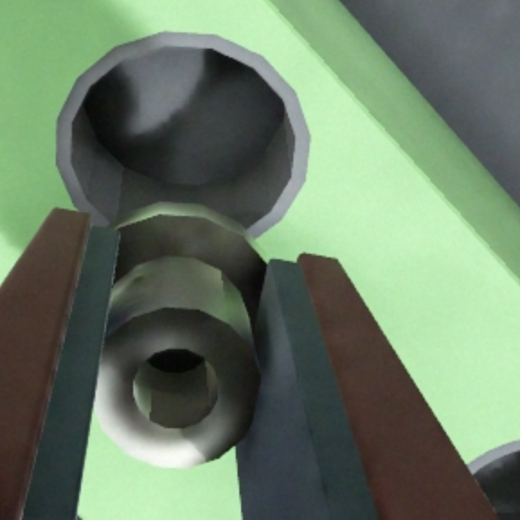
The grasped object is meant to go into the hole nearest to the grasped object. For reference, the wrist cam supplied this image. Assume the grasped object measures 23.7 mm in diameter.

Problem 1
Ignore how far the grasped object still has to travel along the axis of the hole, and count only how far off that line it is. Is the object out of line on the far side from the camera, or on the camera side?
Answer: On the far side from the camera, 14 mm.
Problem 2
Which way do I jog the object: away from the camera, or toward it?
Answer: toward
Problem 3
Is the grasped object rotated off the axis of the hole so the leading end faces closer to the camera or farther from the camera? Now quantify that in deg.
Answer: Farther, 16°
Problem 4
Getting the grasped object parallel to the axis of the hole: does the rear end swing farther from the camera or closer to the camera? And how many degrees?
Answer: Farther, 16°
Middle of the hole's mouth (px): (182, 150)
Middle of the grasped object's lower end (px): (174, 303)
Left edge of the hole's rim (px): (68, 145)
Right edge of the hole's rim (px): (295, 155)
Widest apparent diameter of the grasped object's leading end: 211 px
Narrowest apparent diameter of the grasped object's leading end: 198 px
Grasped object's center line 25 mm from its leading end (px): (173, 381)
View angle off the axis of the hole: 26°
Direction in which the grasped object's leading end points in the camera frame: [0.02, -0.16, 0.99]
